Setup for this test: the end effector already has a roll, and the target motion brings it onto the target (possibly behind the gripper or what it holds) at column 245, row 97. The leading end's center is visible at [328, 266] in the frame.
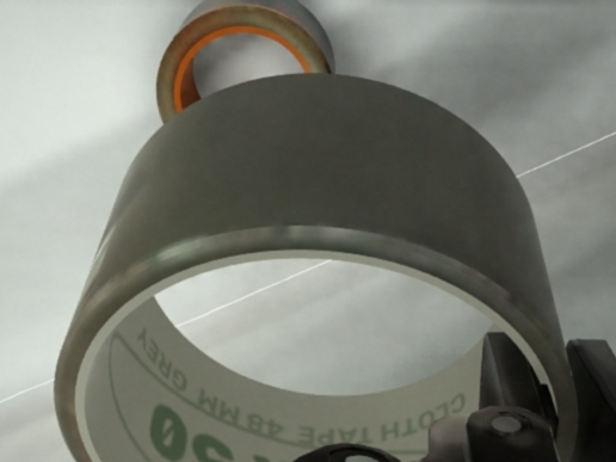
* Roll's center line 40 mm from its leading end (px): [321, 406]
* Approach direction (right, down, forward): [-0.02, -0.54, 0.84]
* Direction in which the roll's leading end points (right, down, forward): [0.00, -0.67, 0.74]
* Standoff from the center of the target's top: 74.9 mm
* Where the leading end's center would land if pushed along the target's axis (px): [332, 138]
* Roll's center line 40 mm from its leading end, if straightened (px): [324, 378]
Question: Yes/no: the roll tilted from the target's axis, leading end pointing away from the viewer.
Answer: No
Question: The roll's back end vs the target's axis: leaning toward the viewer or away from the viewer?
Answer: Away
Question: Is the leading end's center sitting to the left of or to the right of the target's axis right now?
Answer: Right
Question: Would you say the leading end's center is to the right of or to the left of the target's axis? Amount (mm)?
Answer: Right, 25.0 mm
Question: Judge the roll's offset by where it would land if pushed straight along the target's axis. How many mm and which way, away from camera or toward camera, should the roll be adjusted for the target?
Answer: 6.8 mm toward the camera.
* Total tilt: 9 degrees
